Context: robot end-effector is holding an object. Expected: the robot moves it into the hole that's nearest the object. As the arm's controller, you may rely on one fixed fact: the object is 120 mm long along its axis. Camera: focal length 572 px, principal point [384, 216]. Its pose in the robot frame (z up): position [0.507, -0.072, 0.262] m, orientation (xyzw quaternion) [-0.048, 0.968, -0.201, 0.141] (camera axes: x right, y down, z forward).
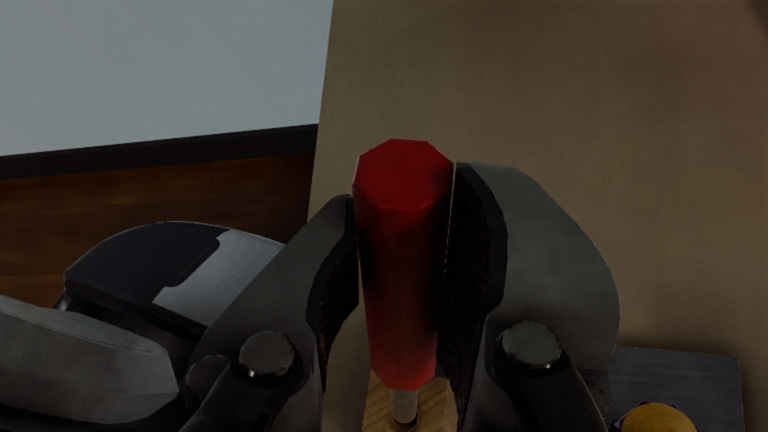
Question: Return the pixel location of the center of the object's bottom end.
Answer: [404, 411]
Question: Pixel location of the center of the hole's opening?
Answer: [403, 415]
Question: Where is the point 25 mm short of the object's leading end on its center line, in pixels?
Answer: [404, 382]
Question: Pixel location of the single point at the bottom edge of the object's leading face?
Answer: [404, 424]
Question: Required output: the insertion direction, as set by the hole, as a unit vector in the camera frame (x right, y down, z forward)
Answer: [0.25, 0.40, 0.88]
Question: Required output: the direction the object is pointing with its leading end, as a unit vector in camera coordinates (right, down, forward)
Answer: [0.03, 0.63, 0.78]
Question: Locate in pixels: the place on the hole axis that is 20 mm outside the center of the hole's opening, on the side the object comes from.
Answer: [389, 409]
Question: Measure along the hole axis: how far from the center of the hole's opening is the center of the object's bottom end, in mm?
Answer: Can't tell exactly from nearly end-on: probably 9 to 32 mm. A side view would settle it.
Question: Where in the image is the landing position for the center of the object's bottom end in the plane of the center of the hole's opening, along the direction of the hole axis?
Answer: [412, 415]
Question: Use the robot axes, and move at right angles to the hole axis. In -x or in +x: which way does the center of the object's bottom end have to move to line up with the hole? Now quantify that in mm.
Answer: 3.6 mm +x
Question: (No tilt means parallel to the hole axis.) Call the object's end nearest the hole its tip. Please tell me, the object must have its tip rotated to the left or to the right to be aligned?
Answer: To the right.
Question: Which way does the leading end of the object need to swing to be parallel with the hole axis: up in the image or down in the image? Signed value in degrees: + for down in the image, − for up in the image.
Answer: -14.4
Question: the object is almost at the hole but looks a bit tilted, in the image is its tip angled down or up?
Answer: its tip is angled down.
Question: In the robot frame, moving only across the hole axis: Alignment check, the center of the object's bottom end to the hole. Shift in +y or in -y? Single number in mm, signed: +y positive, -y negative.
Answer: +0.5
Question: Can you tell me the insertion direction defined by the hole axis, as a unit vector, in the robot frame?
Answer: [0.00, 0.00, -1.00]
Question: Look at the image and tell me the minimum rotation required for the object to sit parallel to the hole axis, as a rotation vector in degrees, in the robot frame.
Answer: [-16, 10, 0]
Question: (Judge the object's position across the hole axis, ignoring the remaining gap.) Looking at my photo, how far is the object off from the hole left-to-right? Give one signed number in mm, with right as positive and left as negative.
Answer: +3.6 mm
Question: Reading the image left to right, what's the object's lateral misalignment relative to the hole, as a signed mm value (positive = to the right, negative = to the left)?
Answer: +3.6 mm
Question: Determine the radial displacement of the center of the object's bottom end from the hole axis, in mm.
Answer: 3.6
